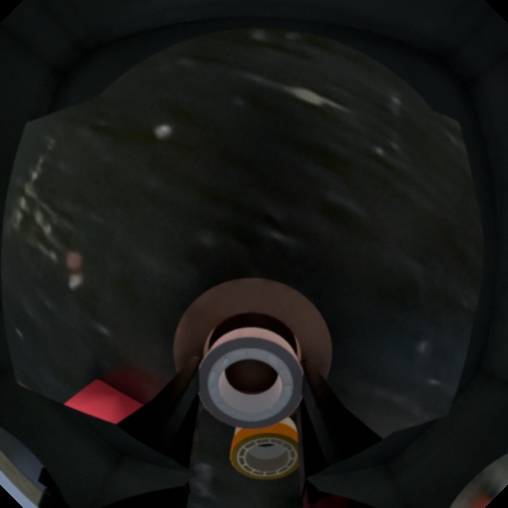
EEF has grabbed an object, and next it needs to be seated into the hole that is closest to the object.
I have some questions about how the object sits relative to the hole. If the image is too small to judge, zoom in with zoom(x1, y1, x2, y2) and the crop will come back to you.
zoom(160, 290, 340, 470)
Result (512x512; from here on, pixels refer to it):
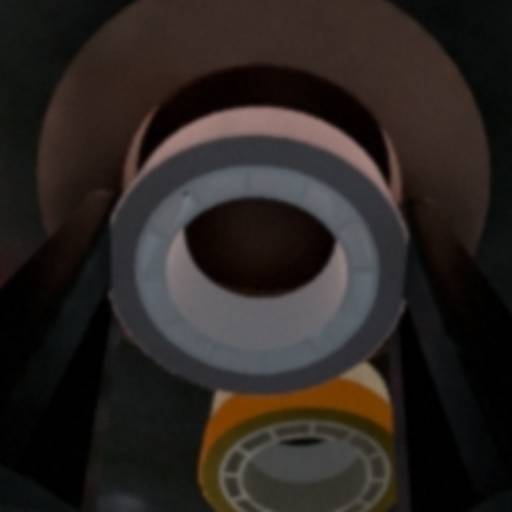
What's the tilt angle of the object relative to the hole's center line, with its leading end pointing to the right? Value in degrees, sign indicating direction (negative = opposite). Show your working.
Leading end at (260,233)
10 mm back along its center line: (258,257)
If it were straight, that would be at (258,257)
The difference has a component of 0.0 px to the right
At about 6.68 px/mm, that's 0.0 / 6.68 = 0.0 mm
Its rear end leans asin(0.0 / 10) = 0° that way
Answer: 0
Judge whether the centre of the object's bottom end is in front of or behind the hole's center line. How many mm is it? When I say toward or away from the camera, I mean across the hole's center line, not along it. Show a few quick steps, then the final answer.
Leading end at (260,233), hole at (261,198)
Gap along the axis ≈ 0.6 mm
Pushed straight in, it lands at (260,231)
Its miss has a component of 33.3 px away from the viewer
Scale that way ≈ 5.47 px/mm
Offset = 33.3 / 5.47 = 6.1 mm
Answer: Behind, 6.1 mm
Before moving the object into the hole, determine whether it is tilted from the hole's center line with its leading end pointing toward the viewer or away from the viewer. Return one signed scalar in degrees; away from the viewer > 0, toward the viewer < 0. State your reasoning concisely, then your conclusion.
If it were straight, the object would be seen about 23° from end-on
It's seen about 23° from end-on
Its rear end leans 23 - 23 = 0°
Answer: 0
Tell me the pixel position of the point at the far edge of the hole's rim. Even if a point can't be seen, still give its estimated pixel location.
(249,315)
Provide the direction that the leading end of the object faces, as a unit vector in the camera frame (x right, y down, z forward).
[0.02, 0.11, 0.99]
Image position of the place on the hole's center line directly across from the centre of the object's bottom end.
(261,199)
